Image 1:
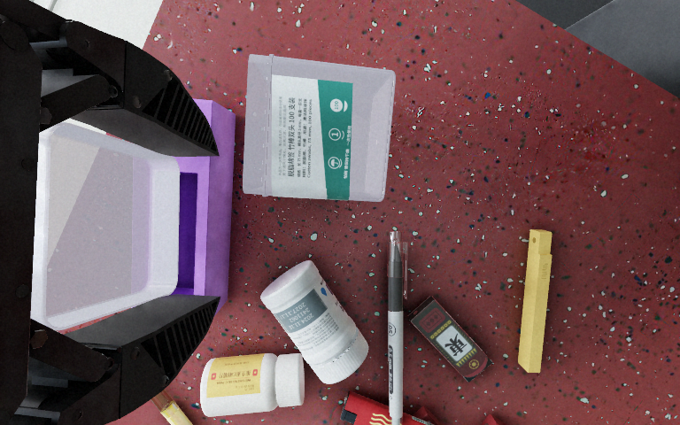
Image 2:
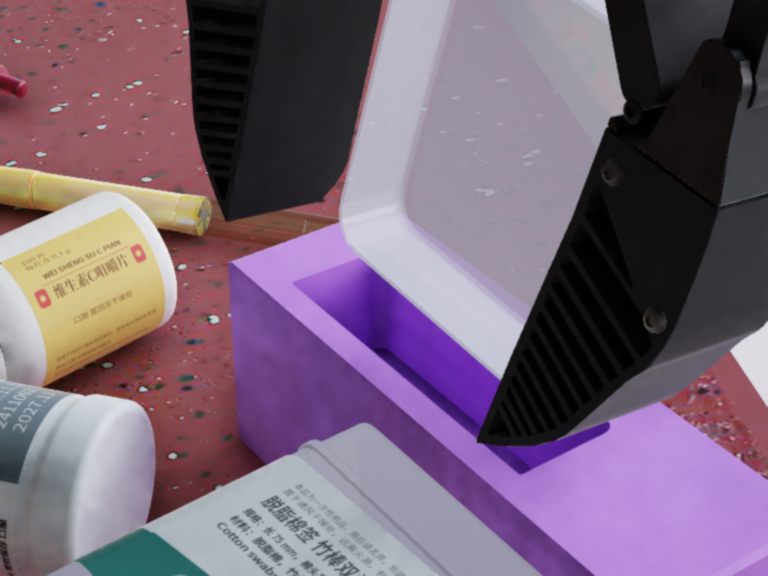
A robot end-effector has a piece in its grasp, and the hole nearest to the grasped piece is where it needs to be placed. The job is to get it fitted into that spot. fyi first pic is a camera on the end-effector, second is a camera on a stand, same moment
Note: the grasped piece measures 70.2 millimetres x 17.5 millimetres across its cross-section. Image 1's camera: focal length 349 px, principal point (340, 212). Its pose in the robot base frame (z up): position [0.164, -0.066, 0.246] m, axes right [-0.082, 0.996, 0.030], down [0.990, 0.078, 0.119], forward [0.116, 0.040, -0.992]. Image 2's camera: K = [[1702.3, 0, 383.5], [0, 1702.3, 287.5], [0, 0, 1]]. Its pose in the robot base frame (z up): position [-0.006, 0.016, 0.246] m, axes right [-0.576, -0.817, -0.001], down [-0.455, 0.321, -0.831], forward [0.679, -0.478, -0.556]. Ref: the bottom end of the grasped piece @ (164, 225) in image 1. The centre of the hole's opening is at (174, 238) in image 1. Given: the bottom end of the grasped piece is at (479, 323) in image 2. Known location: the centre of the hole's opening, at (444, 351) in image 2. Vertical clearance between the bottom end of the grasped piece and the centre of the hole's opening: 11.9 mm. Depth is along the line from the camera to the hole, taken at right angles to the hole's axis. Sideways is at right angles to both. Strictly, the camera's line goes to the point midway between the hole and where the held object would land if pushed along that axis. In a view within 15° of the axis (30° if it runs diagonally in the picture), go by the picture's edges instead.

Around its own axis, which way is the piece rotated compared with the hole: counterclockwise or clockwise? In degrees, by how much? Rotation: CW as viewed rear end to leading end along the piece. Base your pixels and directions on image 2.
5 degrees counterclockwise

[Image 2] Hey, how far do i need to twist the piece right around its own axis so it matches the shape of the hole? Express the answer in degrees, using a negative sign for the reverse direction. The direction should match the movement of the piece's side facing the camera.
-5

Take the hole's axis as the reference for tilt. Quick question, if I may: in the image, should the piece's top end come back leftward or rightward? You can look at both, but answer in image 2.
It should come back 13° leftward.

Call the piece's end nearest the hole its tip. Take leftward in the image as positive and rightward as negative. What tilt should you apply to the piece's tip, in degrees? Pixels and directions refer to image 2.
-13°

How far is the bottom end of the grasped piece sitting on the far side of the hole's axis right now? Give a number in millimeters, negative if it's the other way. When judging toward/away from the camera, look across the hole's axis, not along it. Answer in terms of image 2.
-7.2

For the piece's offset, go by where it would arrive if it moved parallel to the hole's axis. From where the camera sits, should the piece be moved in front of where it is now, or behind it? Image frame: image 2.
behind

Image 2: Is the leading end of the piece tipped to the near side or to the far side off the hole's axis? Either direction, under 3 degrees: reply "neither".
neither

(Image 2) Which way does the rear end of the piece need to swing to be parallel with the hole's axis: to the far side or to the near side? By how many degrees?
0 degrees
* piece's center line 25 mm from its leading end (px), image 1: (129, 225)
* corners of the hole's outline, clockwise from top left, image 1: (155, 169), (197, 173), (193, 304), (152, 302)
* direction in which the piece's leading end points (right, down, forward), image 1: [0.13, 0.04, 0.99]
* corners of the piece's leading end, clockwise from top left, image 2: (342, 243), (406, 225), (626, 409), (562, 436)
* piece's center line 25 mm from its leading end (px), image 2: (513, 214)
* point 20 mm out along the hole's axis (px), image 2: (446, 265)
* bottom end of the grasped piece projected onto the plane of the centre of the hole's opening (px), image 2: (477, 374)
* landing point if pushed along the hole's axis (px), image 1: (174, 221)

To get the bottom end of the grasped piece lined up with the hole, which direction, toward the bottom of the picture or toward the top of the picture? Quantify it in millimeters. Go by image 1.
9.0 mm down

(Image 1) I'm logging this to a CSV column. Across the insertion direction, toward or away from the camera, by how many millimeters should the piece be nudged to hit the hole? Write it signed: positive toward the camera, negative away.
-3.6

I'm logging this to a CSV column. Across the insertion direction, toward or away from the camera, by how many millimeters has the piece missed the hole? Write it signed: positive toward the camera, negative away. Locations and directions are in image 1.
3.6
